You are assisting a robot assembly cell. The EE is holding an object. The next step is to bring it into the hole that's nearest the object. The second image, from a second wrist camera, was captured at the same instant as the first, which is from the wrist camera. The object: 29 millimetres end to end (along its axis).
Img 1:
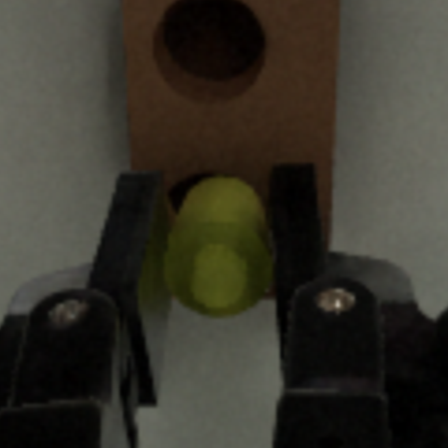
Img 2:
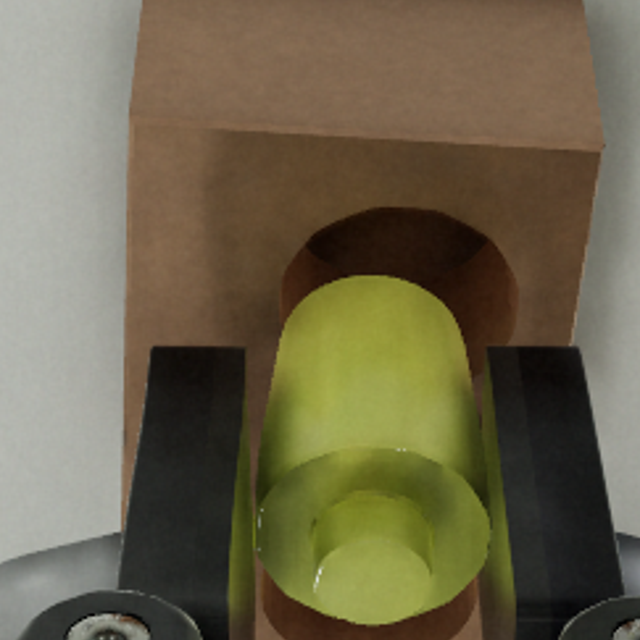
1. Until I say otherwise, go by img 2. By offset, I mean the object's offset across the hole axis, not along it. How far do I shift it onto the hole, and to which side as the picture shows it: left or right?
2.4 mm to the right
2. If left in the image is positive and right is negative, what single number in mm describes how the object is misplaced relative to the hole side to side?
+2.4 mm
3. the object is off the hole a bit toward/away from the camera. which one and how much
away, 2.4 mm
